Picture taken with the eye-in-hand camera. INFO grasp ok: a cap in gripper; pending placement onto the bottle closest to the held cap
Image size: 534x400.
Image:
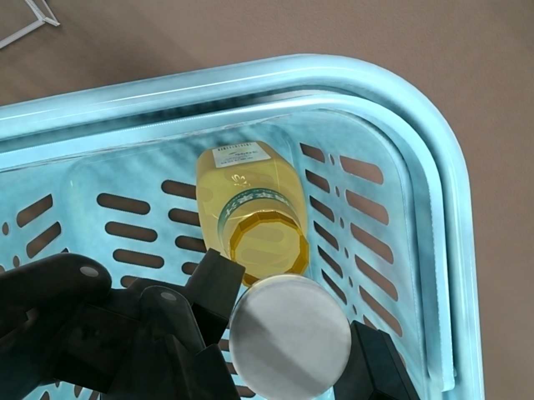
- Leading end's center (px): [286, 329]
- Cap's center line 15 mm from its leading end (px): [290, 340]
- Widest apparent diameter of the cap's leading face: 114 px
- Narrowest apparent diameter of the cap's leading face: 111 px
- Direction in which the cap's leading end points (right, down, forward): [-0.04, 0.04, 1.00]
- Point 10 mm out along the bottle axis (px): [274, 265]
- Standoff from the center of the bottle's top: 35 mm
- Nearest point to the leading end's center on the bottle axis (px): [286, 292]
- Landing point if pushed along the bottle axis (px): [271, 287]

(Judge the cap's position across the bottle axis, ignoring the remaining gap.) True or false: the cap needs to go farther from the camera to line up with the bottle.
False

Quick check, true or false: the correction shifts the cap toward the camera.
True

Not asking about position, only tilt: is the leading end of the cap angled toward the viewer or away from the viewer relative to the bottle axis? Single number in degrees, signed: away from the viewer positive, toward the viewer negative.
17

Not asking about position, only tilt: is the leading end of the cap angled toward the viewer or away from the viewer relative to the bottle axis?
Away
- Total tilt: 17 deg
